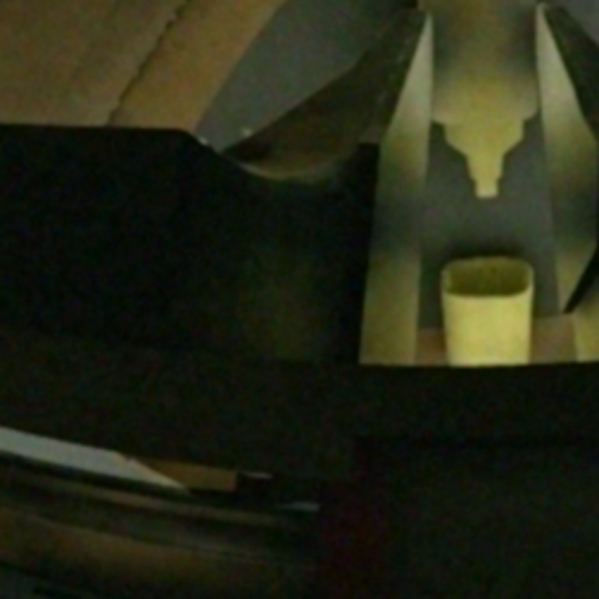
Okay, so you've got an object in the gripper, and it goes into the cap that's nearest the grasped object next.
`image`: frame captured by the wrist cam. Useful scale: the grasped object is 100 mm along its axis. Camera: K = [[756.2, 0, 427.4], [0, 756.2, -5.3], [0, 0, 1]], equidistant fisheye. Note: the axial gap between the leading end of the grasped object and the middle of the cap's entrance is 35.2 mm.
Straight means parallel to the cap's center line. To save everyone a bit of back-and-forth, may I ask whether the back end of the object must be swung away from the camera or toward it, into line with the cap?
Toward

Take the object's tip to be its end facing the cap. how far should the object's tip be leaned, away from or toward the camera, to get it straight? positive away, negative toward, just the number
+3°

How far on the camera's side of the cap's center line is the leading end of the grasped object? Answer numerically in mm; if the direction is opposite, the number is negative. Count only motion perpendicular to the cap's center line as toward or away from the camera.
9

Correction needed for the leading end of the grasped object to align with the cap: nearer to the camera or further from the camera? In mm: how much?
Further, 9 mm
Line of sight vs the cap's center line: 46 degrees
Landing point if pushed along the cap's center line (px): (489, 301)
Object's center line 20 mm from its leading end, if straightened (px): (484, 121)
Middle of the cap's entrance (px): (486, 277)
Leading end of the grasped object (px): (486, 194)
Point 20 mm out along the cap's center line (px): (485, 220)
